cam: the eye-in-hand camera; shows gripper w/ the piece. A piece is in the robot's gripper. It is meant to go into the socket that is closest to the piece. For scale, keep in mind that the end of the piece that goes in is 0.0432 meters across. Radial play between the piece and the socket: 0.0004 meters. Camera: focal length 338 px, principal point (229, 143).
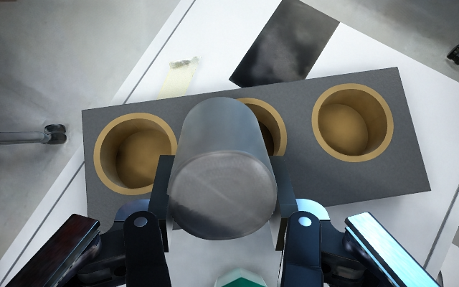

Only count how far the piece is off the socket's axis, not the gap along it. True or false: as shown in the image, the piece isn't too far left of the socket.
False

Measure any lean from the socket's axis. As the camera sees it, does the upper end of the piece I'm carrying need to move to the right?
No

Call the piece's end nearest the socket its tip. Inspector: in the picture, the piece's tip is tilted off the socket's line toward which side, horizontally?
Left

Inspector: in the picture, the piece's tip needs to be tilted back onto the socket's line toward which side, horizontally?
Right

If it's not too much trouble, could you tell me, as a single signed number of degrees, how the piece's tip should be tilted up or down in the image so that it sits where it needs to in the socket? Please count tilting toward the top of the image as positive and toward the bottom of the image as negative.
-39°

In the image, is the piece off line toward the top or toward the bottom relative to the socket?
Toward the bottom

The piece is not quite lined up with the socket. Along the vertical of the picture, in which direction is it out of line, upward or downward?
Downward

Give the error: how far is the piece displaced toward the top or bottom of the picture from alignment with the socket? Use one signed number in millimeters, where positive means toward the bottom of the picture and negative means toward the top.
+3 mm
